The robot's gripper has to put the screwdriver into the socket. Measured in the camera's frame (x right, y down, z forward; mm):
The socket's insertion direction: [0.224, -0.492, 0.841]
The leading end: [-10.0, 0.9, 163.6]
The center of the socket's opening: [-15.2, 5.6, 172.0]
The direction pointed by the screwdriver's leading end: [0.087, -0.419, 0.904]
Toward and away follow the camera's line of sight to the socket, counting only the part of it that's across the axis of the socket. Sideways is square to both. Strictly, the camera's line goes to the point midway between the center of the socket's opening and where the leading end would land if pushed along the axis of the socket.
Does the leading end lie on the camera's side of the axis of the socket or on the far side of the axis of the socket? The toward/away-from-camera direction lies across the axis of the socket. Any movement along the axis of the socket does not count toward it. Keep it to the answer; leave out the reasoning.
camera's side
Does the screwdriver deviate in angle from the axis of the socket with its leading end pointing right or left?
left
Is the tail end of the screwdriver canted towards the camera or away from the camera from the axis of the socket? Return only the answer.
towards
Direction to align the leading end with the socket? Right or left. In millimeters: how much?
left, 1.7 mm
